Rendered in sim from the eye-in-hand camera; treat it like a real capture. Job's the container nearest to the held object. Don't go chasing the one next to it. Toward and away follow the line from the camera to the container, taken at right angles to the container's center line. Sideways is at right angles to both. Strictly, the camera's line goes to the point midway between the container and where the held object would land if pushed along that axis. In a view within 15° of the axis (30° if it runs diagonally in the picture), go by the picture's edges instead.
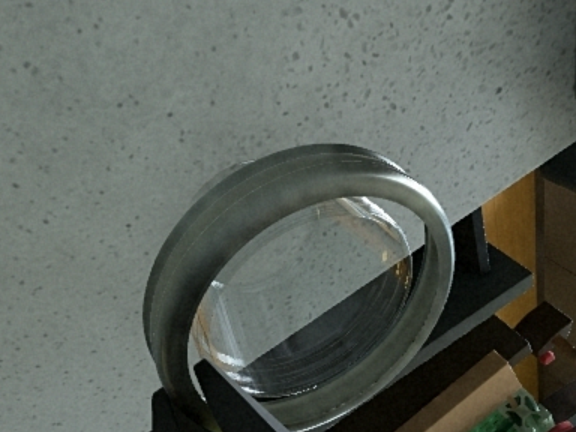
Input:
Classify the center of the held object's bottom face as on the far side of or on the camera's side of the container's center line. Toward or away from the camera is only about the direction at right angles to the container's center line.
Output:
Camera's side

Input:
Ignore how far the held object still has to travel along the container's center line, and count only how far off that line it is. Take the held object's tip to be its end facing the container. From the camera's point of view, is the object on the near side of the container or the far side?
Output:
The near side.

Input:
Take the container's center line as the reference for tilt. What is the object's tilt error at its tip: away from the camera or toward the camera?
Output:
The tip is off by 2° away from the camera.

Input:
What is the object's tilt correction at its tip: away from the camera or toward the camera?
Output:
The tip needs 2° toward the camera.
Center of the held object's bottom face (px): x=301, y=291
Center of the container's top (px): x=316, y=314
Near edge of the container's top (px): x=263, y=239
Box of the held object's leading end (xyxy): [143, 142, 427, 405]
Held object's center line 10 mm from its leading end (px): x=317, y=312
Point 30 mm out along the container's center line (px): x=363, y=379
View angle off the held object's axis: 45 deg
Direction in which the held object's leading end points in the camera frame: [-0.40, -0.46, 0.79]

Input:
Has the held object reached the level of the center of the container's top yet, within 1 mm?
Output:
No
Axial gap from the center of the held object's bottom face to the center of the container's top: 11 mm
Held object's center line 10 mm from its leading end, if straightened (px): x=317, y=313
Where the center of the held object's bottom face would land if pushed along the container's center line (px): x=286, y=270
